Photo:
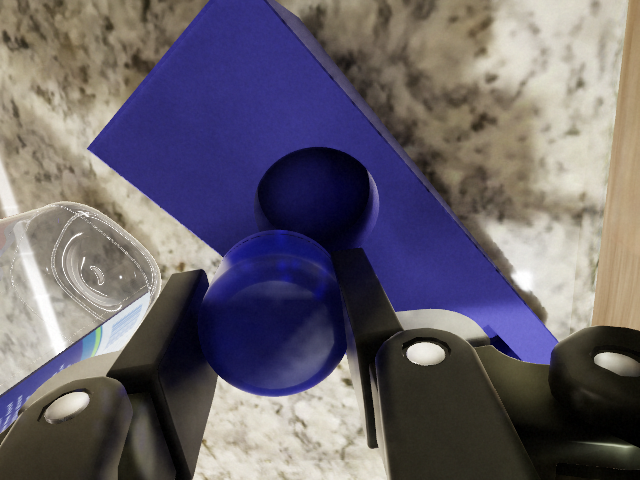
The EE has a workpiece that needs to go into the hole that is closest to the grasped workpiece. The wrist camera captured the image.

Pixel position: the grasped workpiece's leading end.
(278, 290)

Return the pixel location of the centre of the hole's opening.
(317, 209)

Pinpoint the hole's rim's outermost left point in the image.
(254, 212)

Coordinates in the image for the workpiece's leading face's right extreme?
(341, 287)

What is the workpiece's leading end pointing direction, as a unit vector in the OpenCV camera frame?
[-0.07, -0.26, 0.96]

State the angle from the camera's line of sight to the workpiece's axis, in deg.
22.7 degrees

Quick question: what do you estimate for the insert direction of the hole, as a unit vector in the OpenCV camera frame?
[-0.07, -0.45, 0.89]

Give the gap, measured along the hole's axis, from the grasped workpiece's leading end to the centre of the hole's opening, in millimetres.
13 mm

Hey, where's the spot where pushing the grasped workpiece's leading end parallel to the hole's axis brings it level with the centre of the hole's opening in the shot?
(279, 264)

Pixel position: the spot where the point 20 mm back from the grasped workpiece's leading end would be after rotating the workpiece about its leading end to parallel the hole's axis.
(276, 348)

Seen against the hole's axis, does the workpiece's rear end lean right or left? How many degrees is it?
Right, 0.5 degrees

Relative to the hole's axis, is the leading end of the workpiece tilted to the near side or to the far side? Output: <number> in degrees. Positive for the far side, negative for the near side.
11.4

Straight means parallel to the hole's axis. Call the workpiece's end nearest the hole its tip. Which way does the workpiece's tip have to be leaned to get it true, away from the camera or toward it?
Toward

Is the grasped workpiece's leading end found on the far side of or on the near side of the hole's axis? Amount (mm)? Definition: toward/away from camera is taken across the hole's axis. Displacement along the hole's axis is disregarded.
Far side, 16 mm
